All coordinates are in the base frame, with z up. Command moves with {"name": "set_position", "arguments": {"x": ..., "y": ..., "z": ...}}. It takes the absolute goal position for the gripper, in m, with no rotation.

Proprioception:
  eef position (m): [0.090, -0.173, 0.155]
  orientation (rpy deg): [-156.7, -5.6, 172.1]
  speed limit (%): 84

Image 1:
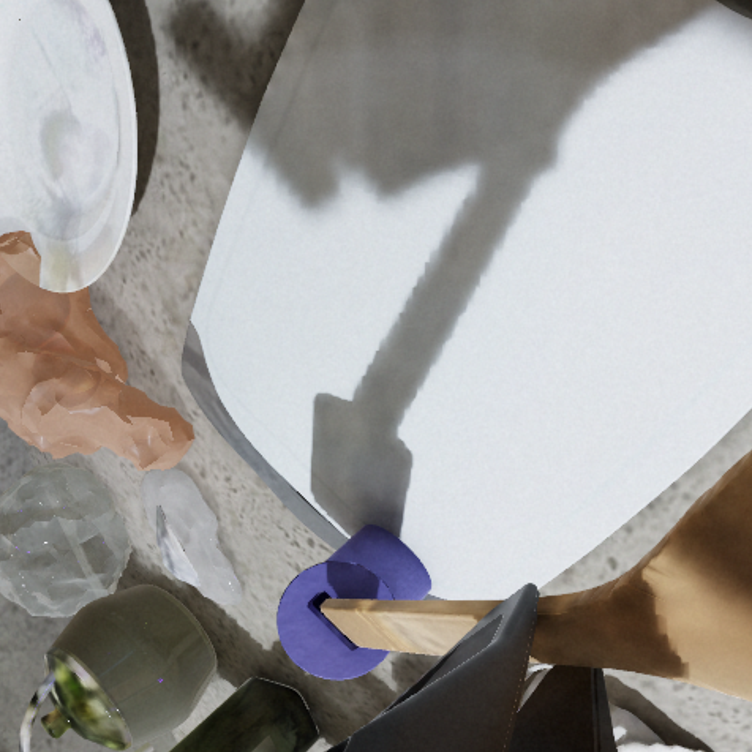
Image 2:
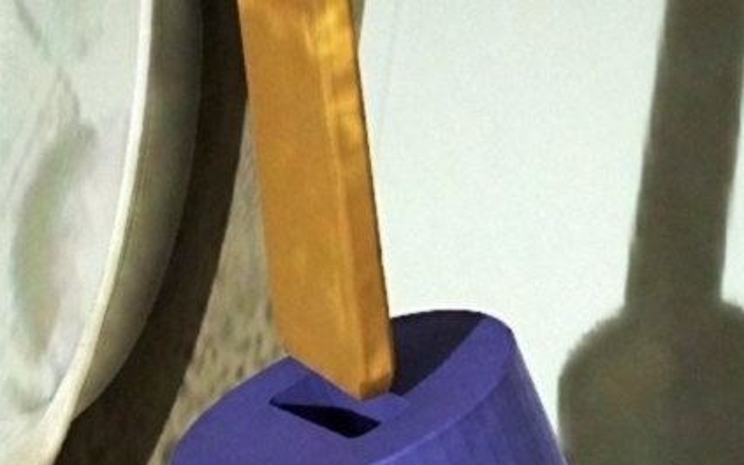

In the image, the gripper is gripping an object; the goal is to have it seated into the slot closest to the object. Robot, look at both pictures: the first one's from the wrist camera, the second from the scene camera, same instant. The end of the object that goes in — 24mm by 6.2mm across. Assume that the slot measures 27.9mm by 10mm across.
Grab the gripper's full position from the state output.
[0.090, -0.173, 0.155]

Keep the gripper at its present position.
{"name": "set_position", "arguments": {"x": 0.090, "y": -0.173, "z": 0.155}}

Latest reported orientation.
[-156.7, -5.6, 172.1]
